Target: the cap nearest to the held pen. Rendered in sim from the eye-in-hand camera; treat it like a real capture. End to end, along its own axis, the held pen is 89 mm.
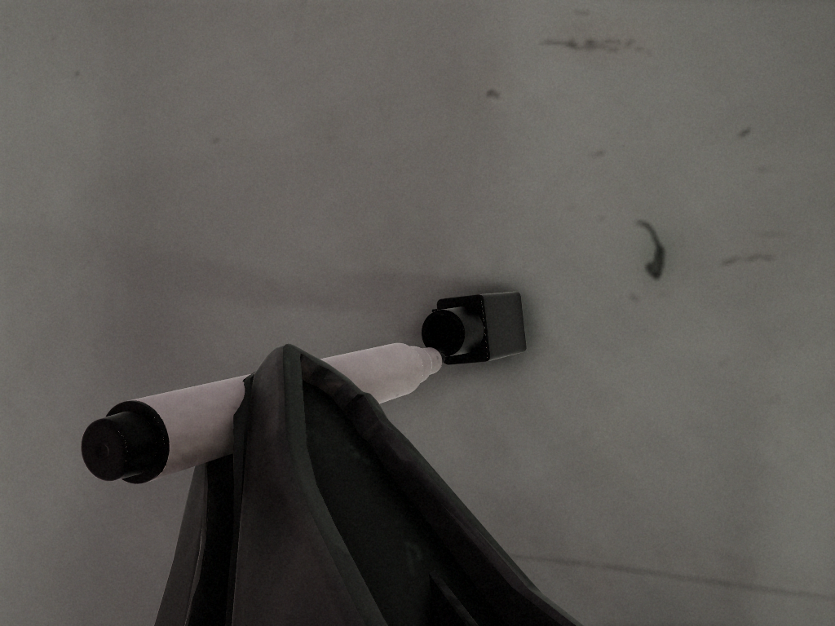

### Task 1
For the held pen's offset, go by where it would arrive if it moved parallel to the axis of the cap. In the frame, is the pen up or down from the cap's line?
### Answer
It's down from the line in the frame.

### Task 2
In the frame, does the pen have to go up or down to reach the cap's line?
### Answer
It has to go up in the frame.
